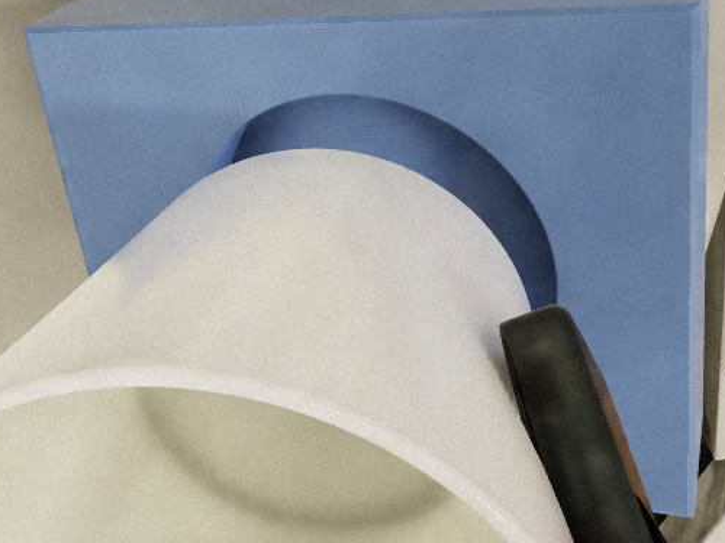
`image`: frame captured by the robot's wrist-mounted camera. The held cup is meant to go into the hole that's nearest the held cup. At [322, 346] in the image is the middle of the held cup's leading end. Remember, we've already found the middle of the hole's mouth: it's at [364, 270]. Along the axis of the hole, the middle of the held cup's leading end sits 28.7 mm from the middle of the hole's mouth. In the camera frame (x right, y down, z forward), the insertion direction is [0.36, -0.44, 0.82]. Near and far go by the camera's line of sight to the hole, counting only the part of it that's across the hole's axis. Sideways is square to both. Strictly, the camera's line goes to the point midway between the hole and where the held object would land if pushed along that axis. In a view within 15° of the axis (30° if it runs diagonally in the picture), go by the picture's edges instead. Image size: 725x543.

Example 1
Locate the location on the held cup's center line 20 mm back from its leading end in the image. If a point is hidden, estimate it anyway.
[302, 409]

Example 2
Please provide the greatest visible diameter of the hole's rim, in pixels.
383

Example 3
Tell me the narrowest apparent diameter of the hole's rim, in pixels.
307

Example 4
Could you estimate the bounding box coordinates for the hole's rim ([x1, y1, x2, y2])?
[193, 93, 557, 424]

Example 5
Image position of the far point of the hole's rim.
[290, 389]

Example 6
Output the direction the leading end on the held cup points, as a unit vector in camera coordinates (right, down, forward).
[0.16, -0.30, 0.94]

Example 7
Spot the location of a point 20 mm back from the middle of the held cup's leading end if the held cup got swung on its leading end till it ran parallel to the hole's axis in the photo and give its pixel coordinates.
[273, 425]

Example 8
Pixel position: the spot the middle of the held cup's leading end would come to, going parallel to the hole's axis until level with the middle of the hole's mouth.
[377, 257]

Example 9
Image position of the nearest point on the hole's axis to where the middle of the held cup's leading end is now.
[307, 360]

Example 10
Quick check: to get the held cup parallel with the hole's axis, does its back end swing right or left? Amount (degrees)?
6° left

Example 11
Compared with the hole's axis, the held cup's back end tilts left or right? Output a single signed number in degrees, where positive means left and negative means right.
-6

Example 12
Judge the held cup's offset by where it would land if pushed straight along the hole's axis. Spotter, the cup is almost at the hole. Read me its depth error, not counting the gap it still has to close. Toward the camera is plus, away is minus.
+4 mm

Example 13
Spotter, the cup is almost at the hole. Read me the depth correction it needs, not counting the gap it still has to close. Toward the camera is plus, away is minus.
-4 mm

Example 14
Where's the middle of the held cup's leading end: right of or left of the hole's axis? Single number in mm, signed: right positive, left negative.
1

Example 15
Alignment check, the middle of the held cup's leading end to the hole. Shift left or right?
Left

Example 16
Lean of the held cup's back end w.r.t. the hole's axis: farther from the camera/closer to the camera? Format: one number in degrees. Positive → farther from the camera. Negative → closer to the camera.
-15

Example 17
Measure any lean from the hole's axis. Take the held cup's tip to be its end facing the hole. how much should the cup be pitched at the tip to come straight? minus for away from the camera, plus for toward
+15°
